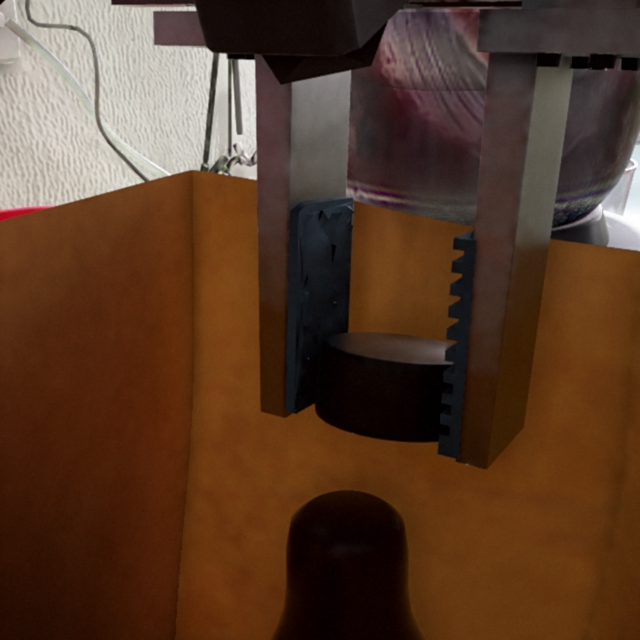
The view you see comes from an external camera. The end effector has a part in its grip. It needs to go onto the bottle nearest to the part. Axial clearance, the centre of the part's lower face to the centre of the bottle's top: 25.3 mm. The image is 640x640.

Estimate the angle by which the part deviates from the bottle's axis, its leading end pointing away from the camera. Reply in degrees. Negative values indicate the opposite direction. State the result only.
-12.2
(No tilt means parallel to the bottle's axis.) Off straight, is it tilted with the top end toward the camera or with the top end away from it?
Top away
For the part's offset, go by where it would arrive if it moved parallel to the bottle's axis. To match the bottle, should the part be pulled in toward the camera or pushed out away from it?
Pushed out
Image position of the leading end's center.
[391, 418]
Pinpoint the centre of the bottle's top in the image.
[346, 512]
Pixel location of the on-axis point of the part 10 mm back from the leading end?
[396, 370]
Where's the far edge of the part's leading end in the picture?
[388, 398]
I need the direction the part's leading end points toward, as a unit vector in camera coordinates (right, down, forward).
[-0.09, 0.98, 0.17]
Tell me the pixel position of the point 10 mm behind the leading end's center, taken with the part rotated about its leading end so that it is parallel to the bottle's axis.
[392, 374]
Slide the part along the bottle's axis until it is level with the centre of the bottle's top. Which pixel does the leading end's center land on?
[390, 523]
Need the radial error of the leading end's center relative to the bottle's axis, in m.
0.010
